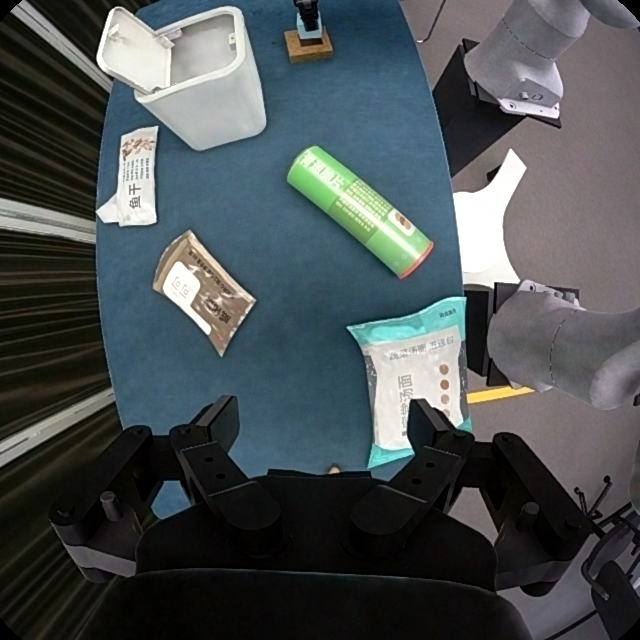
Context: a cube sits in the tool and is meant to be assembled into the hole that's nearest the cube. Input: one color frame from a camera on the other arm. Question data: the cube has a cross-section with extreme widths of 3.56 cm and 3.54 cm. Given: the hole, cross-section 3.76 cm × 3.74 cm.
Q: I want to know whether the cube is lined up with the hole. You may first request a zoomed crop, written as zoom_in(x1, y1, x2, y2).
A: zoom_in(260, 0, 360, 100)
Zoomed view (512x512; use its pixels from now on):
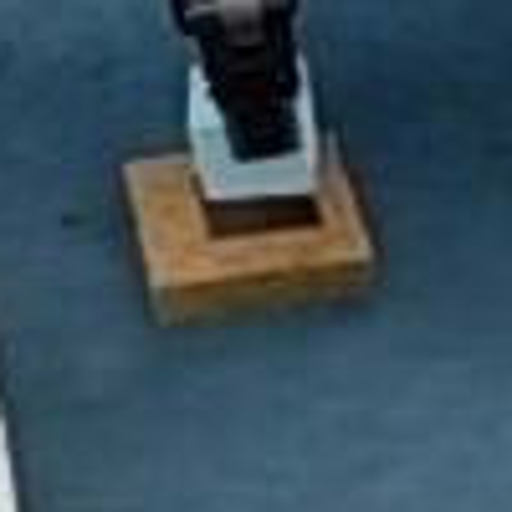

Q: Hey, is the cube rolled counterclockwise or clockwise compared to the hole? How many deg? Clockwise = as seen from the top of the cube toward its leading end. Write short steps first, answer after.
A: Across its leading end, its midline runs from (207, 169) to (314, 160)
Matched to the hole, that would run from (207, 175) to (313, 155)
So it's rolled about 11° clockwise
So: clockwise, 11°

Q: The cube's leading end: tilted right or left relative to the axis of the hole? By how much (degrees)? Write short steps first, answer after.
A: Leading end at (260, 164)
10 mm back along its center line: (256, 145)
If it were straight, that would be at (259, 144)
The difference has a component of 2.6 px left
At about 3.12 px/mm, that's 2.6 / 3.12 = 0.8 mm
Its top leans asin(0.8 / 10) = 5° that way, so its leading end points right
So: right, 5°

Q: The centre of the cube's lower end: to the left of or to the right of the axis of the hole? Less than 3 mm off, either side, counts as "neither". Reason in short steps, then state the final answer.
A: Leading end at (260, 164), hole at (257, 199)
Gap along the axis ≈ 19.5 mm
Pushed straight in, it lands at (263, 202)
Its miss has a component of 5.1 px right
Scale that way ≈ 2.98 px/mm
Offset = 5.1 / 2.98 = 1.7 mm
So: neither

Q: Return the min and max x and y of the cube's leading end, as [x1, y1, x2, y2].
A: [205, 129, 314, 201]

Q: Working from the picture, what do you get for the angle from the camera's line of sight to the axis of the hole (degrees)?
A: 47°
